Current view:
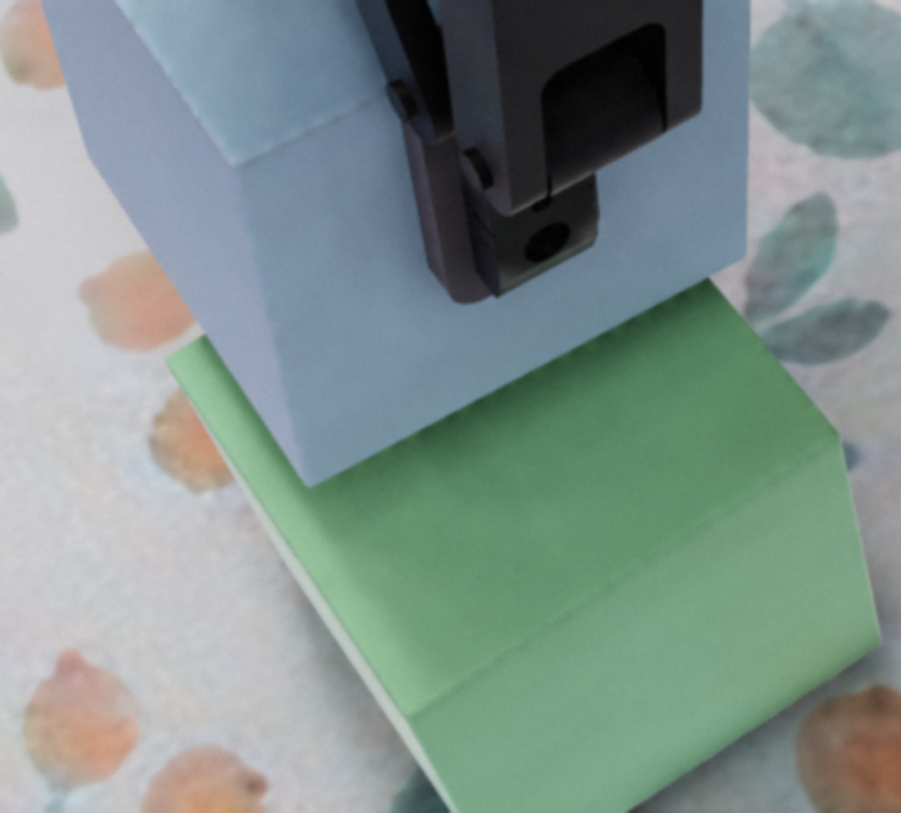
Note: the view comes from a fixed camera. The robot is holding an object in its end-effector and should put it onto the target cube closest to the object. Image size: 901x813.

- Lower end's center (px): (408, 205)
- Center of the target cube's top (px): (489, 393)
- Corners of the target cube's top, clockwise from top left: (160, 357), (567, 100), (844, 433), (402, 721)
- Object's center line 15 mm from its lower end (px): (398, 139)
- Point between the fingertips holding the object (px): (374, 73)
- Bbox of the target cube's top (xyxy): [160, 100, 844, 721]
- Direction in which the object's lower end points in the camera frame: [0.10, 0.56, 0.82]
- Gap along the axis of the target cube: 8 mm
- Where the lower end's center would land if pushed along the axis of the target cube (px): (420, 235)
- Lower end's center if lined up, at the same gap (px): (478, 365)
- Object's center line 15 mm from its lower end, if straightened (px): (385, 146)
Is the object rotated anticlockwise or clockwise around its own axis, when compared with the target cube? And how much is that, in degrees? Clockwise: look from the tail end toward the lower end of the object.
1° clockwise
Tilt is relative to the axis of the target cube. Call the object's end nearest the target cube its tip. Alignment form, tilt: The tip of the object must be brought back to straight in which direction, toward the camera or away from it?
The tip must be brought back 2° away from the camera.
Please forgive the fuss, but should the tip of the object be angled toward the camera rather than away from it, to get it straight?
No
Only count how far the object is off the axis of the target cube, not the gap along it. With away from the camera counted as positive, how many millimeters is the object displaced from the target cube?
29 mm
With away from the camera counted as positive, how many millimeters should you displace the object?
-29 mm
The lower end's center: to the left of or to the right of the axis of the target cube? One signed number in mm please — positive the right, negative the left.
-1
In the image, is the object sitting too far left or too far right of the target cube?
Left
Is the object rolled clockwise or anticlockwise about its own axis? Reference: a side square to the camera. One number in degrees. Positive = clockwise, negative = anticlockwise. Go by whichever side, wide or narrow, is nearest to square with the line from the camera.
-22
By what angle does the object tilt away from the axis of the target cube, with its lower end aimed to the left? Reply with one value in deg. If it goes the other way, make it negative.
8
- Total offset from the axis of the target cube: 29 mm
